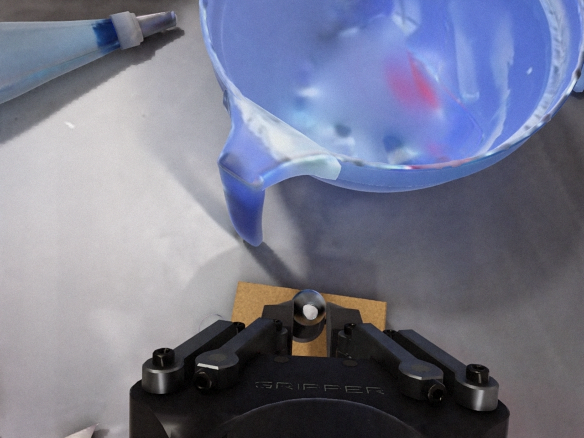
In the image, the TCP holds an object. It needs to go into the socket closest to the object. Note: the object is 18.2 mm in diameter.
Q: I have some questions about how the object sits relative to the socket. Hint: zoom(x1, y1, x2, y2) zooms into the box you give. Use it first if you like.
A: zoom(260, 270, 360, 370)
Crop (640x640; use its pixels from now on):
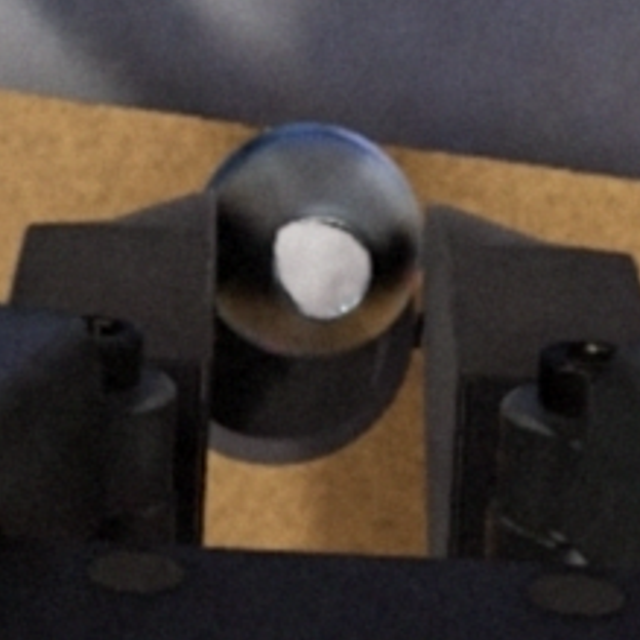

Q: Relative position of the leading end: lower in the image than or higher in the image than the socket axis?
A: Higher

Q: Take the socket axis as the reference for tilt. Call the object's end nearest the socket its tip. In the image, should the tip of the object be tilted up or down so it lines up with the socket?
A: down

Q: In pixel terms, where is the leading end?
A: (307, 240)

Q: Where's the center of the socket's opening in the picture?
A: (273, 320)

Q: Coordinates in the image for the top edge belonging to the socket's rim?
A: (273, 203)

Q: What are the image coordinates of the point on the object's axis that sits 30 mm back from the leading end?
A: (322, 267)

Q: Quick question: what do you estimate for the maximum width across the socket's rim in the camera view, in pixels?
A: 236 px

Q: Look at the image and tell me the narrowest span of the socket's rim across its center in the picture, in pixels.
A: 231 px

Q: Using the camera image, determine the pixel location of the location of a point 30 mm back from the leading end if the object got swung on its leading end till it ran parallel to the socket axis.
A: (324, 168)

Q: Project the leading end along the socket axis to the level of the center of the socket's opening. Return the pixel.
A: (299, 273)
